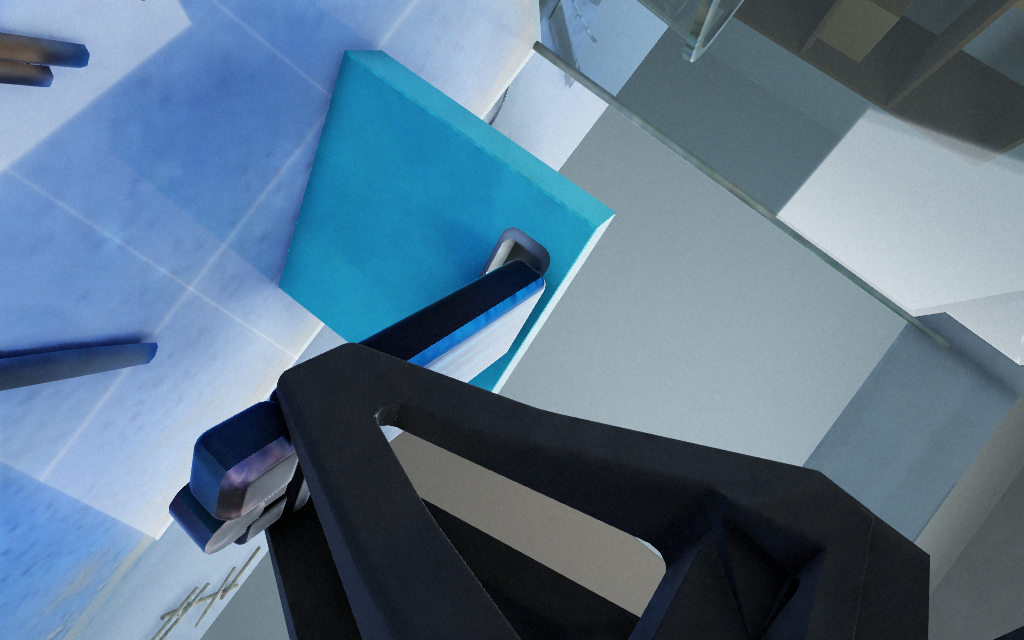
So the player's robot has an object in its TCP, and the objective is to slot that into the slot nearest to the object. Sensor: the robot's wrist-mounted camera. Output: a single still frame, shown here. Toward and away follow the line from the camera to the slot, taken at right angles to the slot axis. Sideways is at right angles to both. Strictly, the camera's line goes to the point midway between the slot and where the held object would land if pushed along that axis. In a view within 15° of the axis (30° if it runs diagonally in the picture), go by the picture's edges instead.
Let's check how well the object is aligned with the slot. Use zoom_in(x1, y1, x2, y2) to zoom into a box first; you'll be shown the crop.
zoom_in(110, 130, 620, 640)
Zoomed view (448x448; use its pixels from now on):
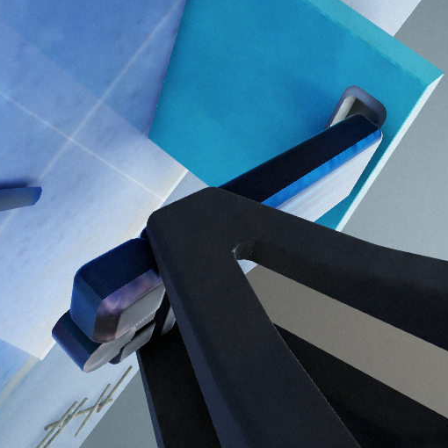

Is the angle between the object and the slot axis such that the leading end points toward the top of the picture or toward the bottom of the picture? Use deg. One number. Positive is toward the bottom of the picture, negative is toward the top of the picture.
4

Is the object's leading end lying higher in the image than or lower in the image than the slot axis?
lower

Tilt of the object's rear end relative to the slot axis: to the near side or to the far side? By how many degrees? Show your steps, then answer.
Leading end at (354, 154)
50 mm back along its center line: (232, 234)
If it were straight, that would be at (252, 239)
The difference has a component of 13.5 px to the far side
At about 3.19 px/mm, that's 13.5 / 3.19 = 4.2 mm
Its rear end leans asin(4.2 / 50) = 5° that way, so its leading end points to the near side
Final answer: far side, 5 degrees

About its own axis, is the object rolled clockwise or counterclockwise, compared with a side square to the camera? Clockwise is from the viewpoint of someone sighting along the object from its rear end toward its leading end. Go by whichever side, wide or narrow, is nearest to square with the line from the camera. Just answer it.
counterclockwise

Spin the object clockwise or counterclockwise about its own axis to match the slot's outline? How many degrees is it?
0 degrees

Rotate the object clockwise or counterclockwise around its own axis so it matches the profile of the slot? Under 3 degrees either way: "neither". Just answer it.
neither

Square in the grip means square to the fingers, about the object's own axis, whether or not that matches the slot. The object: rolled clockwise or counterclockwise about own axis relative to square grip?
clockwise

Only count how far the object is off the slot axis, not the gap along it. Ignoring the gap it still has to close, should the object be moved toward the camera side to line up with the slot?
No

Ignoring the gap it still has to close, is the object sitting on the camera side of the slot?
Yes

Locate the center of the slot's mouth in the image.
(344, 141)

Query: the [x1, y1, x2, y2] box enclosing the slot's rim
[309, 91, 382, 186]

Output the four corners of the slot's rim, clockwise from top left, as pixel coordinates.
(348, 91), (382, 116), (339, 186), (309, 163)

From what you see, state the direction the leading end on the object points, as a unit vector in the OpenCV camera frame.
[0.52, -0.36, 0.77]

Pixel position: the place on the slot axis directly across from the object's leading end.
(340, 144)

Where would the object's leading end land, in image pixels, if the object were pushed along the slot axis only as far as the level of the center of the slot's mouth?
(358, 151)
